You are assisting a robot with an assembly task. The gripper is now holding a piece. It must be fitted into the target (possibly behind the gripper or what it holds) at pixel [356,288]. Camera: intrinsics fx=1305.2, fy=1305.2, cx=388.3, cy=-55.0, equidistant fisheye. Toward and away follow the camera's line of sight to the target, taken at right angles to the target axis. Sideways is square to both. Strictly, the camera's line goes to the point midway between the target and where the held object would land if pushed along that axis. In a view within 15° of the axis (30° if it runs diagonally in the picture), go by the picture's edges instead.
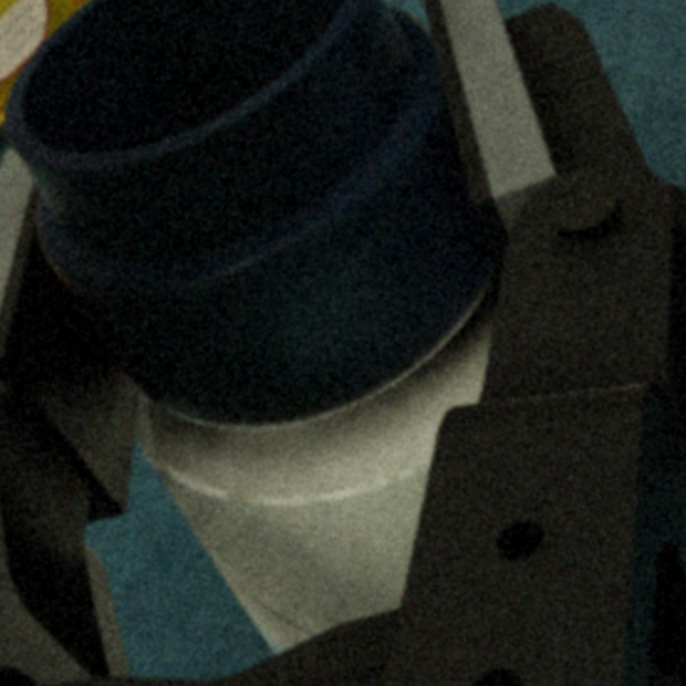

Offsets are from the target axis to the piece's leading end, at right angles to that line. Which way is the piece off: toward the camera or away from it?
Away from the camera, 3 mm.
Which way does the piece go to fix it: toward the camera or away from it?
Toward the camera, 3 mm.
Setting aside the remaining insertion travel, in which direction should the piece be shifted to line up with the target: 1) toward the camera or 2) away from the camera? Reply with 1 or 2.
1
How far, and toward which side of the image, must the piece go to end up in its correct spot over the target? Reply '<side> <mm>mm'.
right 3mm
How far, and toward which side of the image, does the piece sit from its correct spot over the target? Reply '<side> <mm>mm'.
left 3mm
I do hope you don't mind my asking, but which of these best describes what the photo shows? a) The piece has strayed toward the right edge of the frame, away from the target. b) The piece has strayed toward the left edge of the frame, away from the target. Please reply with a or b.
b
